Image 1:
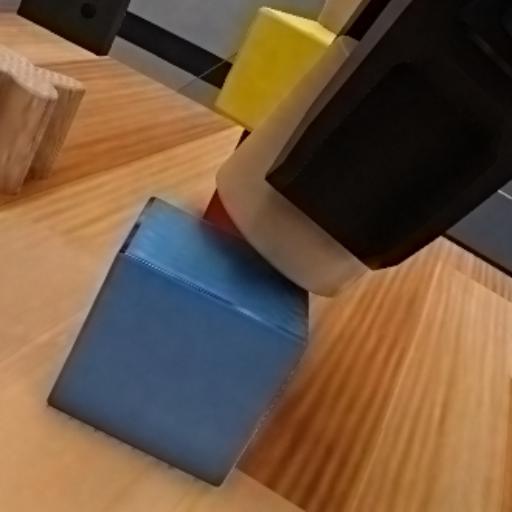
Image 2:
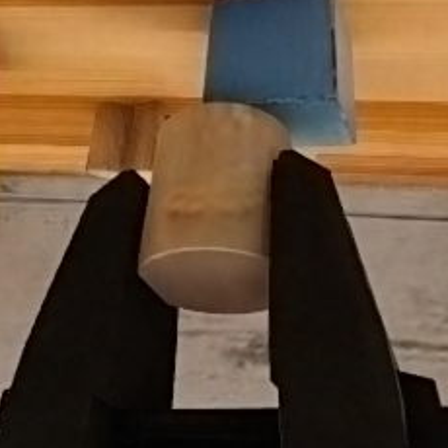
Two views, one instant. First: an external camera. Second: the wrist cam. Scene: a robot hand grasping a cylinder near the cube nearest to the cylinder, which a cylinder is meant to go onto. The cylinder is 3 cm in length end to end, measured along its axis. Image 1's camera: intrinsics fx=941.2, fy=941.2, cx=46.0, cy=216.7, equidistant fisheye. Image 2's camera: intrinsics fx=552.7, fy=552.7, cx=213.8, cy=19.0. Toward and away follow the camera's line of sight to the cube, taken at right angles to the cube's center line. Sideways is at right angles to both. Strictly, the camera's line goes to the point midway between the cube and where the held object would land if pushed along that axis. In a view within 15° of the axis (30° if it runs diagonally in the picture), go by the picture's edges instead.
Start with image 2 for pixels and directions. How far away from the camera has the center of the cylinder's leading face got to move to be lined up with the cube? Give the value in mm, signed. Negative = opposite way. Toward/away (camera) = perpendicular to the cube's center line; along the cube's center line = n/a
3.3

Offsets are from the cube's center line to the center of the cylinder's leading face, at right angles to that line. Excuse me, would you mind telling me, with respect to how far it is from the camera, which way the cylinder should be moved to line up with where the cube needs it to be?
Farther from the camera

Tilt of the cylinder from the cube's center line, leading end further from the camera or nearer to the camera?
Further

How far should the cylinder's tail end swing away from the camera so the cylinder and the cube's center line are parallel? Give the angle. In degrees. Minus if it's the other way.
17

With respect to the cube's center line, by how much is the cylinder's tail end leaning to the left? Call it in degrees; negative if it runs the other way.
-1

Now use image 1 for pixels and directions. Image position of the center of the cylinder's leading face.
[281, 231]

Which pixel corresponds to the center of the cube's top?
[224, 261]

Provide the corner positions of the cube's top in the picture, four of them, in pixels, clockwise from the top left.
[150, 192], [312, 271], [311, 344], [117, 249]

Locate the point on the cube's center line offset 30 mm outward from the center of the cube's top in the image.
[311, 87]

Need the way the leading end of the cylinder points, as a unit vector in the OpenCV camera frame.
[-0.56, 0.67, 0.49]

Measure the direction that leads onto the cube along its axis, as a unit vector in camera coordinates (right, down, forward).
[-0.36, 0.85, 0.38]

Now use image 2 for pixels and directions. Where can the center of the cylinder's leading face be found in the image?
[224, 142]

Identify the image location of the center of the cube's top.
[283, 128]

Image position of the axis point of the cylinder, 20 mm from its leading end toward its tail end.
[219, 229]

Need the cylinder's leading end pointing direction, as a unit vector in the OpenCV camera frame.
[0.06, -0.68, 0.73]

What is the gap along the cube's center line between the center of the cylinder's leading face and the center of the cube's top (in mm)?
4.9

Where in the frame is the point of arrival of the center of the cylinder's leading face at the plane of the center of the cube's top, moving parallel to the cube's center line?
[226, 120]

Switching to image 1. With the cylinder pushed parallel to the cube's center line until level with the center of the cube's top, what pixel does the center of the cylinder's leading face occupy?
[267, 256]
